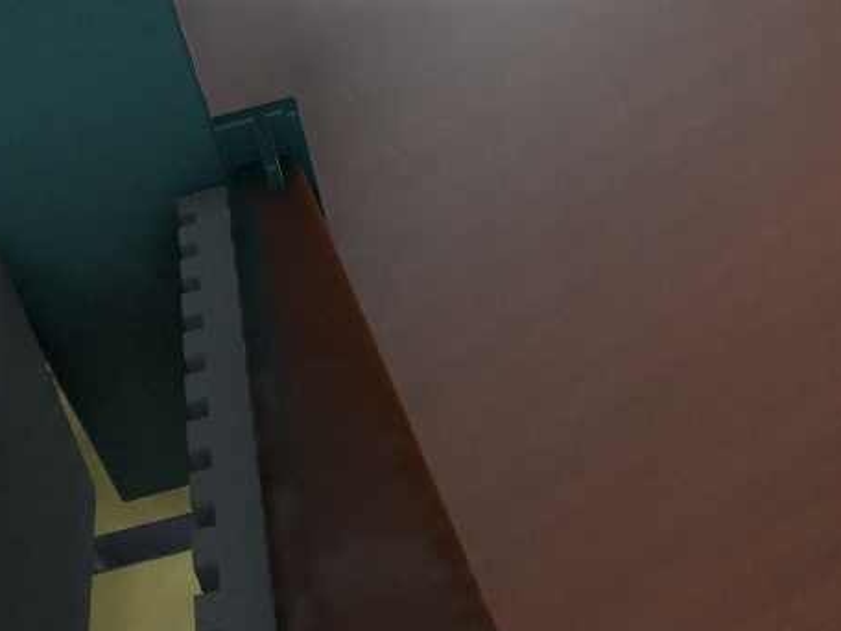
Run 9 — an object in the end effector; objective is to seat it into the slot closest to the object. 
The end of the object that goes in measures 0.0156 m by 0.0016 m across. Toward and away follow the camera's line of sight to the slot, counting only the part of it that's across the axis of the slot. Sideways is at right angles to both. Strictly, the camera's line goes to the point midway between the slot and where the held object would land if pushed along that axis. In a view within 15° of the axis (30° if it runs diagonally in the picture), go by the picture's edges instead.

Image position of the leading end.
[218, 472]

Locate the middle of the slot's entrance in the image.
[190, 531]

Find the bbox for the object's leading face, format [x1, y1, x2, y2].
[119, 438, 317, 506]

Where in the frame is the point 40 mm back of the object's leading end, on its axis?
[44, 59]

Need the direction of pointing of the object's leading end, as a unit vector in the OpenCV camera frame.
[0.14, 0.58, 0.80]

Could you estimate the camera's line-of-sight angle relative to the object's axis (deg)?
38°

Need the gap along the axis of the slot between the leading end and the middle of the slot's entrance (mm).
13 mm

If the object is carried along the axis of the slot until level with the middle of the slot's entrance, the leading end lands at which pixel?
[244, 546]

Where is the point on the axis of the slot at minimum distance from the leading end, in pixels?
[159, 456]

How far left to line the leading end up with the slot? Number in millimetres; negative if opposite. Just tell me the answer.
+4

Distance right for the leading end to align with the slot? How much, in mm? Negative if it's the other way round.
-4

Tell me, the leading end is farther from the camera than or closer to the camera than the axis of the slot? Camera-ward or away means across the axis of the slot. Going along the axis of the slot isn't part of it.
Closer

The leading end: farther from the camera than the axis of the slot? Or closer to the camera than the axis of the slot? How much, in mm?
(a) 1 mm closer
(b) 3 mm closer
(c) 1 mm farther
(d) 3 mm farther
b

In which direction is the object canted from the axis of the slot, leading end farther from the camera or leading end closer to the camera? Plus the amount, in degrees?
Closer, 6°

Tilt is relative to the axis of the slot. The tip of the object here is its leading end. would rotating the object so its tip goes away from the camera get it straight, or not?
yes
